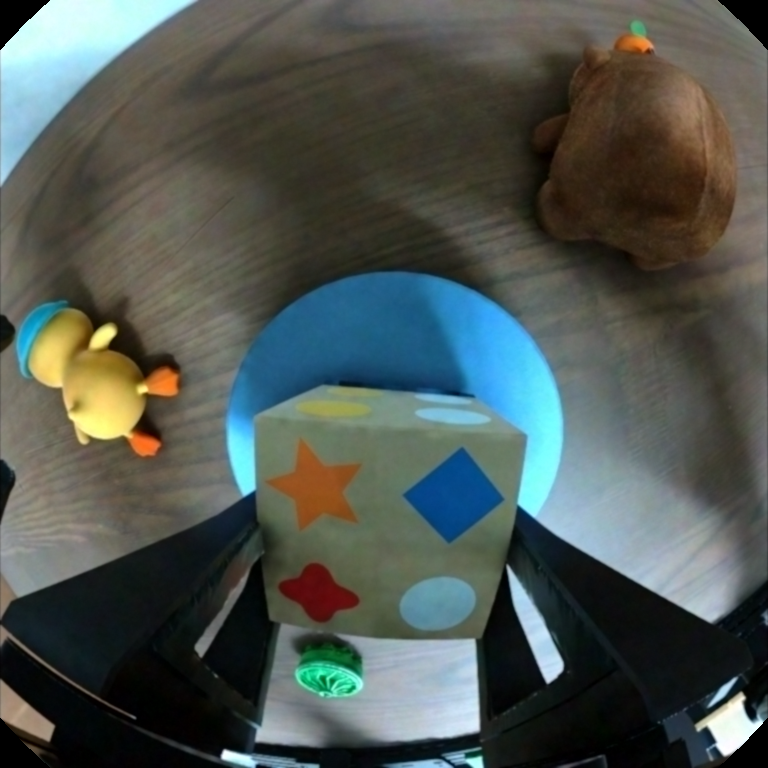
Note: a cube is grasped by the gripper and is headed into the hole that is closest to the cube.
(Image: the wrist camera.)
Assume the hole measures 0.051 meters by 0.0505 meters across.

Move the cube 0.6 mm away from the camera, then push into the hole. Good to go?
No. Swing the cube's tail end 6° away from the camera, pivoting on its leading end. Then make that move, and slide it straight in.

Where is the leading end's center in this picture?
(391, 465)

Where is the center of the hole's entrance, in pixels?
(392, 458)

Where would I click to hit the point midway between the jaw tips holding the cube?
(388, 493)

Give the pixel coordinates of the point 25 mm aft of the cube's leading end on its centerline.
(388, 498)

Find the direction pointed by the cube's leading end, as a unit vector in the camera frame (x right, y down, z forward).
[0.05, -0.11, 0.99]

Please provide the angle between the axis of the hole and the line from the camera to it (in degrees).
24°

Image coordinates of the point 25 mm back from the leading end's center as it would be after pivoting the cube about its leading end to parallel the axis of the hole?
(388, 507)

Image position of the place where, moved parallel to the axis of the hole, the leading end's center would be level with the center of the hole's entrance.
(392, 457)

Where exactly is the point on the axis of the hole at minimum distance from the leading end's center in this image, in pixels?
(391, 467)
